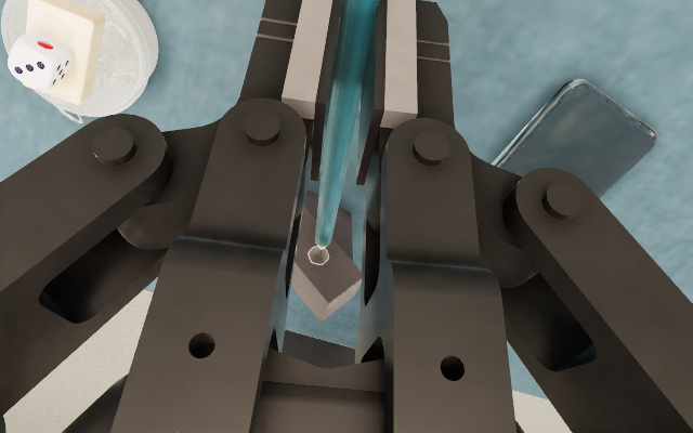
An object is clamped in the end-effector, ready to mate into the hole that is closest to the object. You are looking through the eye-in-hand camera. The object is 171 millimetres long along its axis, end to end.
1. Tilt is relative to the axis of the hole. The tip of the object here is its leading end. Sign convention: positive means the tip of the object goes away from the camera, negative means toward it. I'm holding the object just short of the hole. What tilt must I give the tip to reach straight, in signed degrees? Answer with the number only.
-9.0
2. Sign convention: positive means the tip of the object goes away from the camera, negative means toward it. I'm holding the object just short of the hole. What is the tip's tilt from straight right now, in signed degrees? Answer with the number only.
9.0
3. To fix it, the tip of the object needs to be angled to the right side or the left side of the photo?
It needs to be angled to the left side.
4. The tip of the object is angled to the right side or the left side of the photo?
It is angled to the right side.
